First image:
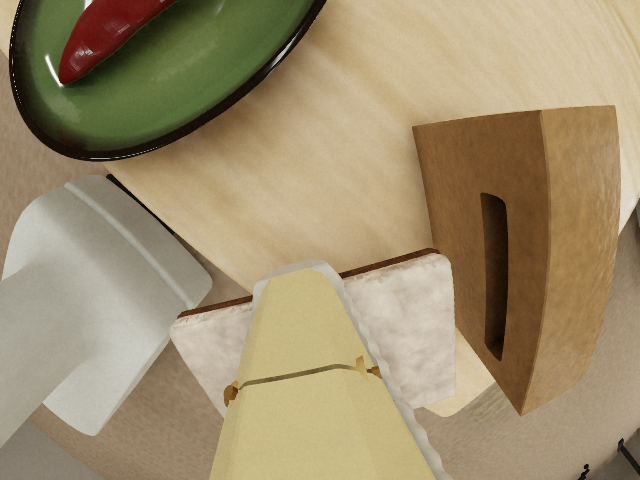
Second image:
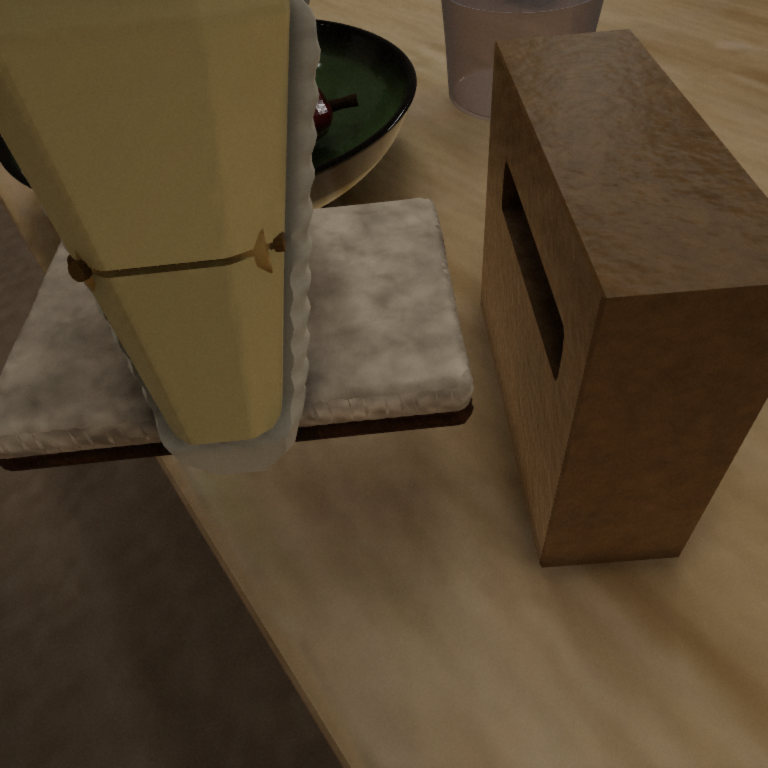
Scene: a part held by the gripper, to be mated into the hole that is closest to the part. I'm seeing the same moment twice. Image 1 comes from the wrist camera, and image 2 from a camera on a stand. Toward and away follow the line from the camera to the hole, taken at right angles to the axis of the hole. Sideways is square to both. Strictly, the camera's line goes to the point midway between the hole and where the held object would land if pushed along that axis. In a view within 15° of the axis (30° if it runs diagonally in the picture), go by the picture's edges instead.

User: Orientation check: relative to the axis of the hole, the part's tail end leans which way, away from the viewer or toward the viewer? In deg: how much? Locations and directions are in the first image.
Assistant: away, 1°
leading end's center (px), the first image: (453, 329)
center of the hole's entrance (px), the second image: (527, 258)
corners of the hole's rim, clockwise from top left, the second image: (505, 156), (566, 332), (556, 385), (501, 207)
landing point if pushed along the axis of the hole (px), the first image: (495, 313)
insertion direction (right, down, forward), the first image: [0.97, -0.26, -0.04]
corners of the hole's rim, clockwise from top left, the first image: (479, 190), (505, 199), (501, 365), (484, 344)

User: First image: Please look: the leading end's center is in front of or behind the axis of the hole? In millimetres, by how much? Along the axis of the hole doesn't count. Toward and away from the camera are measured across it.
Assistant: behind, 7.9 mm

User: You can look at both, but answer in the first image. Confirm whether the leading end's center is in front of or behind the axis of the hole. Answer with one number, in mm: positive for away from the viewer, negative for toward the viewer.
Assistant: +7.9
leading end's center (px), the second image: (454, 296)

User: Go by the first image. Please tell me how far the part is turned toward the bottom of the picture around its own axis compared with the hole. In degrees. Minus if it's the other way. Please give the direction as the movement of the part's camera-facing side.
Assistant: 0

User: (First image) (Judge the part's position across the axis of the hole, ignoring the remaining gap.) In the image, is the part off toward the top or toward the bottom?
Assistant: Bottom

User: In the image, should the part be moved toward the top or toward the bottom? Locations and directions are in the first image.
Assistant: Top
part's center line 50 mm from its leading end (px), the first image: (332, 364)
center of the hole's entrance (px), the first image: (496, 286)
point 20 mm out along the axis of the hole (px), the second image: (450, 264)
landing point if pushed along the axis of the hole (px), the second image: (538, 289)
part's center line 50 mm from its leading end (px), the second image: (253, 318)

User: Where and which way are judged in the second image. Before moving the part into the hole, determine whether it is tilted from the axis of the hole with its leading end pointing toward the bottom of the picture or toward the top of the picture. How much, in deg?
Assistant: up, 1°
